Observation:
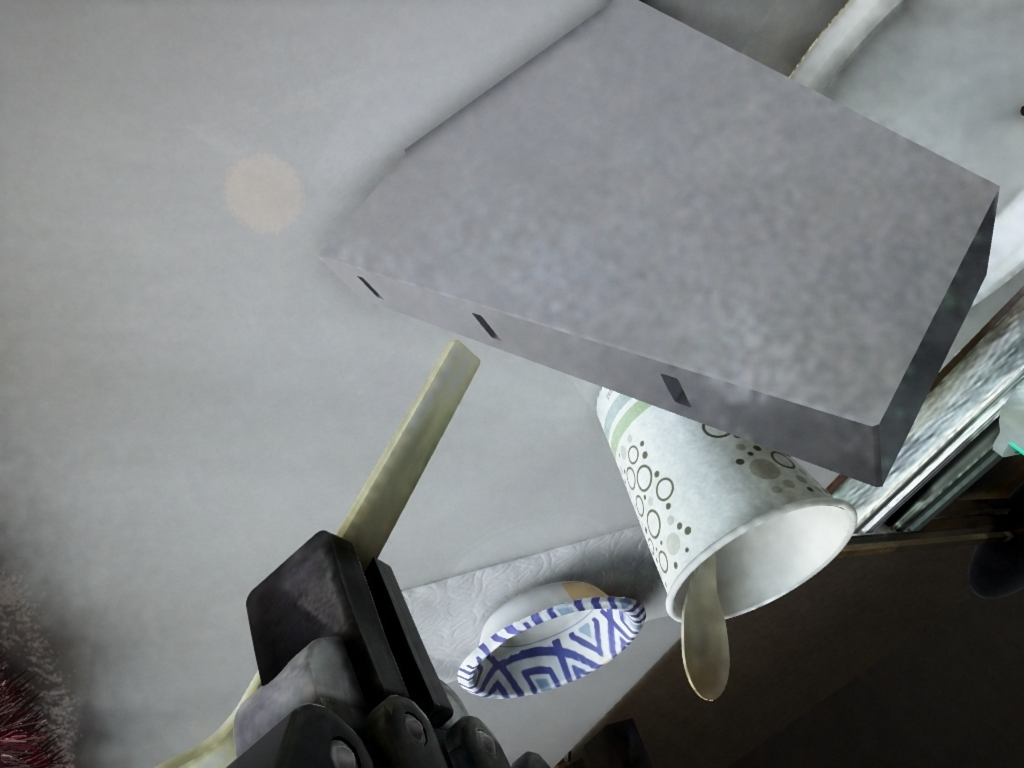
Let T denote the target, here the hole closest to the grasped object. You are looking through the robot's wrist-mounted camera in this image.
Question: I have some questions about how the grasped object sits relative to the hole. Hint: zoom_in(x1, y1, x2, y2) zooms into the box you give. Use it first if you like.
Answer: zoom_in(340, 270, 570, 500)
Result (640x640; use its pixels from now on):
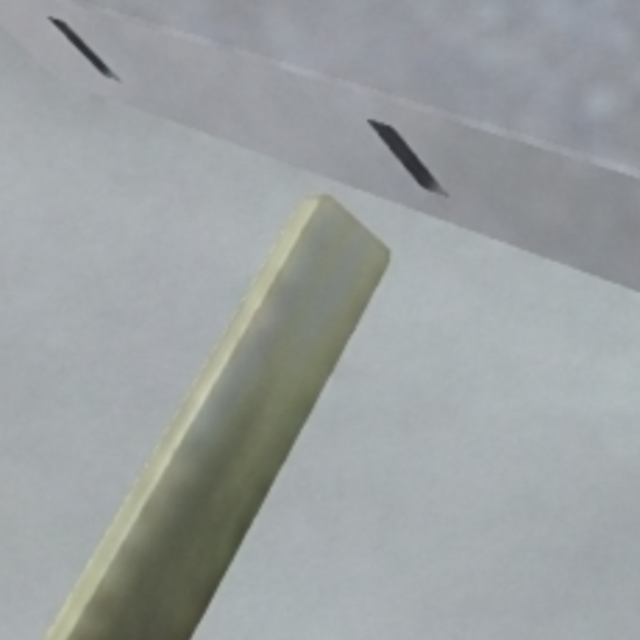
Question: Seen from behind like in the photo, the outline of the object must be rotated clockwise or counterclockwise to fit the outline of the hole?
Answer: clockwise
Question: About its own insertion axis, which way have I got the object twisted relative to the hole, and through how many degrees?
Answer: Counterclockwise, through 11 degrees.
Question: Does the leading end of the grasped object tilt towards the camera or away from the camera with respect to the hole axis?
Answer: away
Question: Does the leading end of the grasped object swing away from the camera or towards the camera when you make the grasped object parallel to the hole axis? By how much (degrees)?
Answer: 8° towards
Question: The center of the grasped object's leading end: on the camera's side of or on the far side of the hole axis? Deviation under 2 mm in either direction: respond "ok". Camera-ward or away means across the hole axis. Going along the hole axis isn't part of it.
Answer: camera's side
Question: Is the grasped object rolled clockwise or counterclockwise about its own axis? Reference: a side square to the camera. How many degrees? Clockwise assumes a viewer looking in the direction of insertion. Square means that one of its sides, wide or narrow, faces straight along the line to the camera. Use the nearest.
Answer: 33° clockwise
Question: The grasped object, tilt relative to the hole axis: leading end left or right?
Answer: left
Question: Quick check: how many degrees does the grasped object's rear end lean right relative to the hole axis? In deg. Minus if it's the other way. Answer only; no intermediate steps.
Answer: +7
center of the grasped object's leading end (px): [350, 223]
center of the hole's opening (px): [407, 158]
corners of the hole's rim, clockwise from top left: [363, 117], [392, 126], [450, 198], [421, 187]
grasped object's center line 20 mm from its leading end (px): [239, 421]
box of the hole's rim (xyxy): [363, 117, 450, 198]
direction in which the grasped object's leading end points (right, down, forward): [0.43, -0.83, 0.36]
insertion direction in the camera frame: [0.56, -0.79, 0.24]
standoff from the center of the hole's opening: 10 mm
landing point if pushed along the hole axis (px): [414, 136]
